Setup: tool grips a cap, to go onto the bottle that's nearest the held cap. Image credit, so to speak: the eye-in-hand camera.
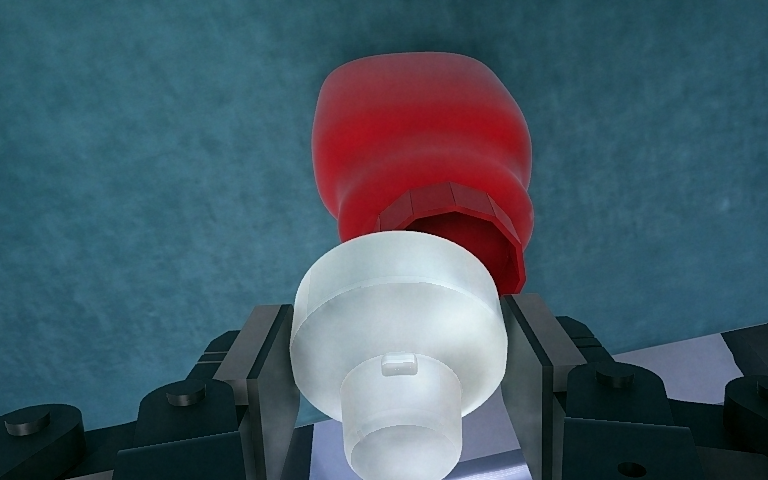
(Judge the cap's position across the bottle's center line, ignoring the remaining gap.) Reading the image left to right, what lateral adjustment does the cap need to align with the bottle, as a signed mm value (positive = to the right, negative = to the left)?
+11.9 mm

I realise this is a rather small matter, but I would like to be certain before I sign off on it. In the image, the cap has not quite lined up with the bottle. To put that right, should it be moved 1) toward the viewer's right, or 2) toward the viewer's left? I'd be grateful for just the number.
1

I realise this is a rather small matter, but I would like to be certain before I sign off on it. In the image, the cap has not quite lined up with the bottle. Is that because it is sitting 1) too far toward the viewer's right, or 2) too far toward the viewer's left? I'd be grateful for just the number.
2

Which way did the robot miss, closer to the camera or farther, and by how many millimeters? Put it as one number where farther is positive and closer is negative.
-3.1 mm

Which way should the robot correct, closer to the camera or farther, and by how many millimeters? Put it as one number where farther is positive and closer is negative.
+3.1 mm

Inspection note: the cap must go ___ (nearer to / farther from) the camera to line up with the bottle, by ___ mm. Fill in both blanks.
Farther from, 3.1 mm

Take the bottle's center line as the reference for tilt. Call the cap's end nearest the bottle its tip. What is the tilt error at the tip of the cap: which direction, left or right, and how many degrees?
Right, 2.1°

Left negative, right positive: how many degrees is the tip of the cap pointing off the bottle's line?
2.1°

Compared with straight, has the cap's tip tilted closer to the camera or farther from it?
Closer to the camera.

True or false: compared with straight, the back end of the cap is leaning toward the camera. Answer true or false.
false
